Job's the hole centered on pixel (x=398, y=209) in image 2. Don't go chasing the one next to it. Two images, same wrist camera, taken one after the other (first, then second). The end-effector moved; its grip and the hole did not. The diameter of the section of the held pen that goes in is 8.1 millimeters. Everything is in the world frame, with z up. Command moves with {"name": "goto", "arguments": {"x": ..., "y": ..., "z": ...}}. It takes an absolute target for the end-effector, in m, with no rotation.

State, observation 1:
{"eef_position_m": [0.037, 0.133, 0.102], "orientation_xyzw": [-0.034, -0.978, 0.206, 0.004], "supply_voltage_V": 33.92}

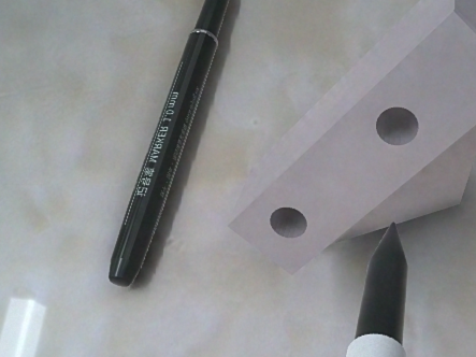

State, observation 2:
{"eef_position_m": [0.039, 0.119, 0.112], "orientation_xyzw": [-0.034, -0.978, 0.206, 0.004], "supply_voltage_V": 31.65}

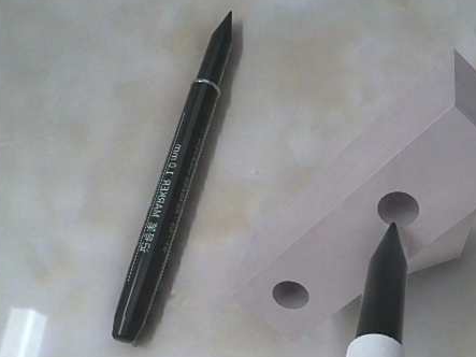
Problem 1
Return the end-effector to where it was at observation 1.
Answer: {"name": "goto", "arguments": {"x": 0.037, "y": 0.133, "z": 0.102}}
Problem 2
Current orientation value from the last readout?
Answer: [-0.034, -0.978, 0.206, 0.004]
